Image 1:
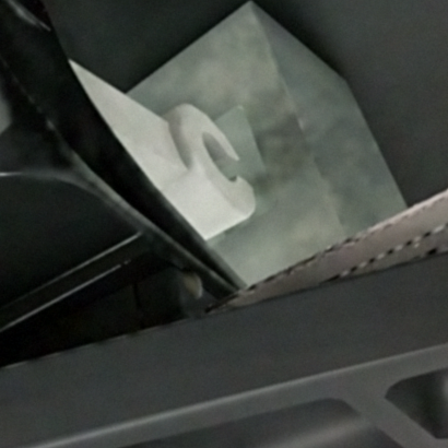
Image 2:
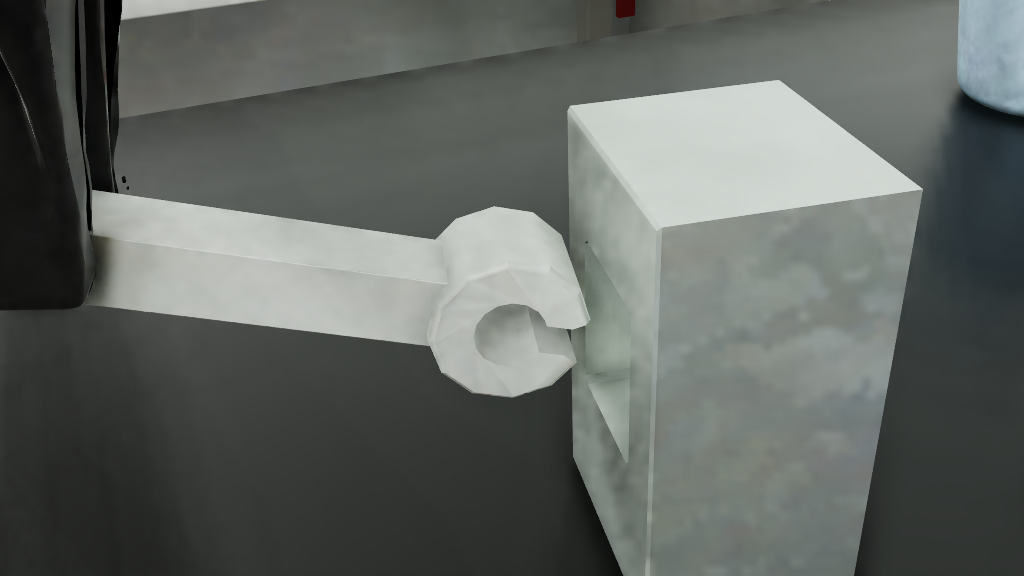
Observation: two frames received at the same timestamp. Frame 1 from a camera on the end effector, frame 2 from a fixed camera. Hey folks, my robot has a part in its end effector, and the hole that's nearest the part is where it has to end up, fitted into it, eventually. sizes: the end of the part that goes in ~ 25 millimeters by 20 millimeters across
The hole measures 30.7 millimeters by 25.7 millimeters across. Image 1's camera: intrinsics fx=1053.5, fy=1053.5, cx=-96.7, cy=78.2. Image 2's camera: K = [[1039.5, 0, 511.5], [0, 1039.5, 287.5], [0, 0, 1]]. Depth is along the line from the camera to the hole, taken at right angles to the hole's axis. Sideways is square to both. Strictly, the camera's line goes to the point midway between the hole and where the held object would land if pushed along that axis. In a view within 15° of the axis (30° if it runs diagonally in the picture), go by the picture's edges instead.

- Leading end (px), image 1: [206, 197]
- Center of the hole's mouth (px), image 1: [210, 182]
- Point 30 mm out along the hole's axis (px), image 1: [116, 116]
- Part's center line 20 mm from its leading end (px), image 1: [156, 169]
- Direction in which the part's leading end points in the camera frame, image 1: [0.67, 0.35, 0.65]
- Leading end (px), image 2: [573, 311]
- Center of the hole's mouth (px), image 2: [606, 350]
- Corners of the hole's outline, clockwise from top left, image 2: [584, 237], [631, 313], [628, 467], [585, 380]
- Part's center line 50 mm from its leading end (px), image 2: [267, 270]
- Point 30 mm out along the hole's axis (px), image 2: [432, 379]
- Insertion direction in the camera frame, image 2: [0.98, -0.15, 0.16]
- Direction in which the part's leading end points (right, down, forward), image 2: [0.97, 0.13, 0.23]
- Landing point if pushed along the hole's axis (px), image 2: [604, 306]
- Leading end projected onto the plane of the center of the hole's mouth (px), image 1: [222, 209]

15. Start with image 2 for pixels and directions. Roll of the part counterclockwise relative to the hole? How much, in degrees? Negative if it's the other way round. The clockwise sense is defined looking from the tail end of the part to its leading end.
-1.2

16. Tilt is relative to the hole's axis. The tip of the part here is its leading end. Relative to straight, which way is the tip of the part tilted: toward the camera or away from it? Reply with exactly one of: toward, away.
away

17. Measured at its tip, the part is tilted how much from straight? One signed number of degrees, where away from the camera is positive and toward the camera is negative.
+4.9°

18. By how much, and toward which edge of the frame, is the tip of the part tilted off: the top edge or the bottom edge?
15.8° toward the bottom edge

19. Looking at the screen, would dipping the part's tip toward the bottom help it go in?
No

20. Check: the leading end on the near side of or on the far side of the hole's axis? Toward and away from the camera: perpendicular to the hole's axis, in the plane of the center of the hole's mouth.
Near side

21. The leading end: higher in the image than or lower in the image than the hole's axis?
Higher

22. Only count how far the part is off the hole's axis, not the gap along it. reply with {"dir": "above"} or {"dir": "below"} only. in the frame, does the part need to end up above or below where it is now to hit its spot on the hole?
{"dir": "below"}

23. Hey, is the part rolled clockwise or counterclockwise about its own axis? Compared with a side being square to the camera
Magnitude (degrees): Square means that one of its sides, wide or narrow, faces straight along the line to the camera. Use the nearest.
Clockwise, 30.4°

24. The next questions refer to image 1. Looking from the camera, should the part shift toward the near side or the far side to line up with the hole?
Far side
